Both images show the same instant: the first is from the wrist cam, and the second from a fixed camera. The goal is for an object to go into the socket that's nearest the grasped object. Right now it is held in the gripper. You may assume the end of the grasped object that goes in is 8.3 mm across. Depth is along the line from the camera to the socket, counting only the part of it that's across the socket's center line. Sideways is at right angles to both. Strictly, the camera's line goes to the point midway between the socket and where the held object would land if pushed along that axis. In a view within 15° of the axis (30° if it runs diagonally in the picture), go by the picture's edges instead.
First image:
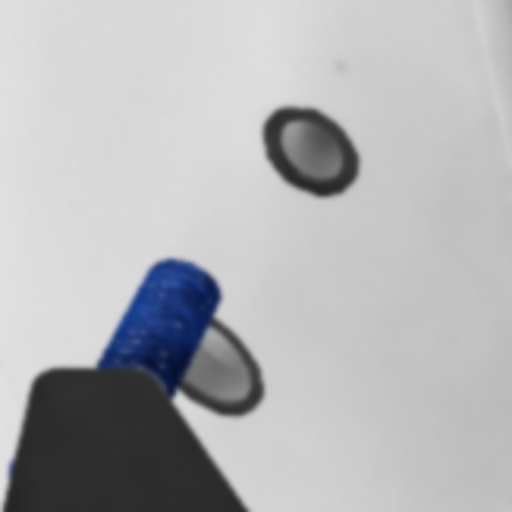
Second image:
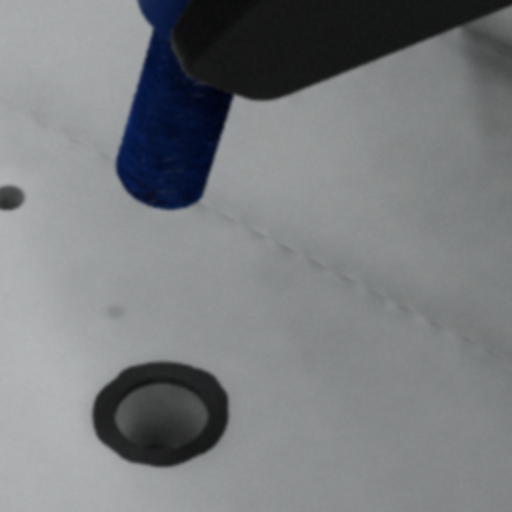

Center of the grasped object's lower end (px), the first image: (185, 284)
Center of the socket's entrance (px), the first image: (309, 152)
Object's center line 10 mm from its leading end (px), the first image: (147, 353)
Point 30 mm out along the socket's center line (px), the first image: (167, 296)
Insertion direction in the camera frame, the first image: [0.62, -0.58, 0.53]
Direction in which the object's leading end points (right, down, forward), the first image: [0.44, -0.70, 0.57]
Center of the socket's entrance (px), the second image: (161, 413)
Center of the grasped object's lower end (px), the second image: (159, 177)
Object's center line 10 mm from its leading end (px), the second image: (182, 95)
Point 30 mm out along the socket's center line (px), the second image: (154, 193)
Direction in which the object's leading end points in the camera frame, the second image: [-0.16, 0.70, 0.69]
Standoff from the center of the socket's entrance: 29.2 mm
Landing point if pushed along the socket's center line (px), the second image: (165, 390)
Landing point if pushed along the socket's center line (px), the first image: (323, 143)

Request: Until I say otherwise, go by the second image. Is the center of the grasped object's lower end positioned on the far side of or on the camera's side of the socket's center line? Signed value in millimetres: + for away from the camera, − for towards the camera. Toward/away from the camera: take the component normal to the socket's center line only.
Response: 2.7

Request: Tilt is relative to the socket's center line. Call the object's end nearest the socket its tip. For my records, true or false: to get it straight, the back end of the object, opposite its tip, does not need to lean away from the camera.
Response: True

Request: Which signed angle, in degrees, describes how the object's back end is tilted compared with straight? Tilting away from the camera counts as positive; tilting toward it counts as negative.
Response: +2.4°

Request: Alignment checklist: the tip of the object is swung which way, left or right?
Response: left

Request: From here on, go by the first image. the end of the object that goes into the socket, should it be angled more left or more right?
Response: right

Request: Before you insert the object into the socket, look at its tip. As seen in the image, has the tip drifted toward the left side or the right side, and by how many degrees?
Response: The left side, 12.5 degrees
